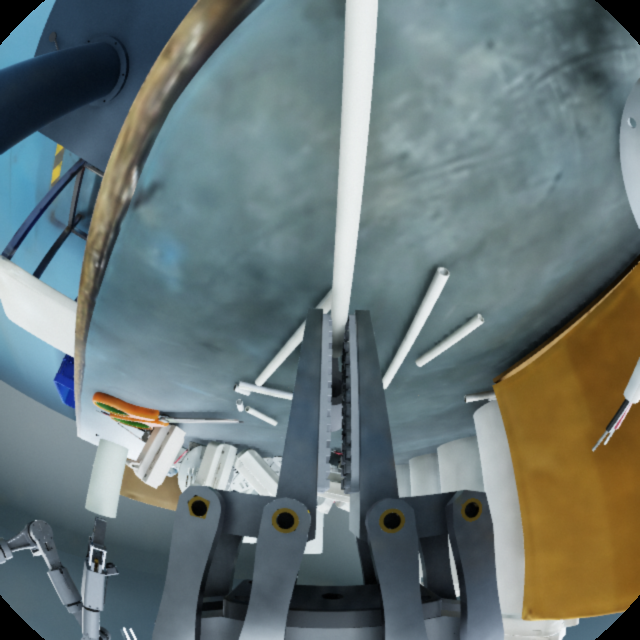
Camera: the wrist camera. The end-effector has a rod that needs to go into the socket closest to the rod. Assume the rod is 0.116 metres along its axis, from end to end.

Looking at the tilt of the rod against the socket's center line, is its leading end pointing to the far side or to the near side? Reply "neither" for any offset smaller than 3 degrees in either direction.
neither
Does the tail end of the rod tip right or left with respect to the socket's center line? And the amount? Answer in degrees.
Right, 1 degree
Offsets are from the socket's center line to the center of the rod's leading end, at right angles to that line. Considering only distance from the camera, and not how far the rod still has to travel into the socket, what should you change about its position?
Move it closer to the camera
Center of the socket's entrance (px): (332, 387)
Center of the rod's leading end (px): (335, 351)
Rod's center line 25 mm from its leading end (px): (340, 308)
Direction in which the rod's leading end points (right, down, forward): [-0.01, 0.62, 0.78]
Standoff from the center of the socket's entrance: 24 mm
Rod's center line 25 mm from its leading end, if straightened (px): (338, 308)
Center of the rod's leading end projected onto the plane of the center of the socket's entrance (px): (333, 380)
